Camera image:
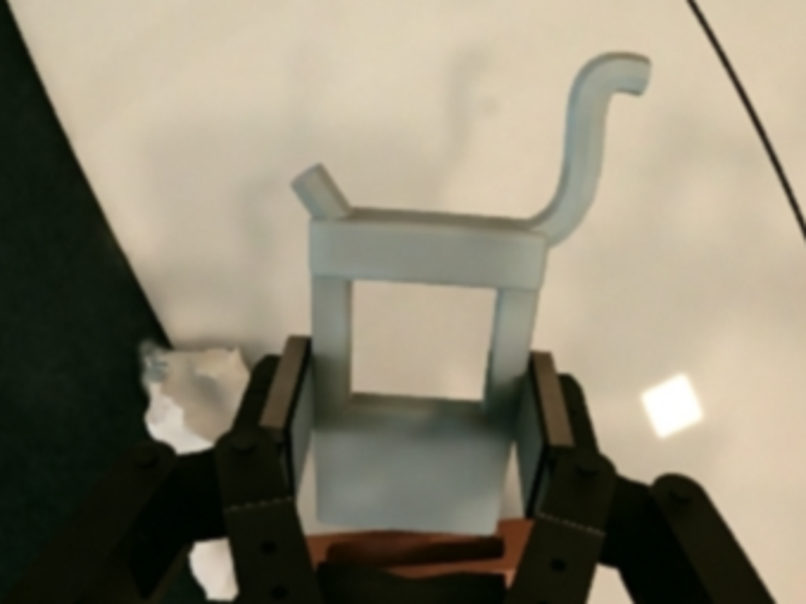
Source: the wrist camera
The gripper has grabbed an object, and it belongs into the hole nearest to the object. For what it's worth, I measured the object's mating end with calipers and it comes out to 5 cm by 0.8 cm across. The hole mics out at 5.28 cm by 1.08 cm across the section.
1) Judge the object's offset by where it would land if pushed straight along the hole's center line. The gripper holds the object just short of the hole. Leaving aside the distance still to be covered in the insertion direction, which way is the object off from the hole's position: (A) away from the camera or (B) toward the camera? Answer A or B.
A

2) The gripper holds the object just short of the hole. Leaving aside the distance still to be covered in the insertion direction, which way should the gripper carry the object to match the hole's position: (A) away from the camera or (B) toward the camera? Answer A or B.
B

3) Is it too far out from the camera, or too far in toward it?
Too far out from the camera, 2 mm.

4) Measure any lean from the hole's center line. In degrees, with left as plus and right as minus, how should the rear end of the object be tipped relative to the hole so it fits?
+14°

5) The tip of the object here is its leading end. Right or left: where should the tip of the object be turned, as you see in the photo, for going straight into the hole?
right

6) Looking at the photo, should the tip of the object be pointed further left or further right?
It should be pointed further right.
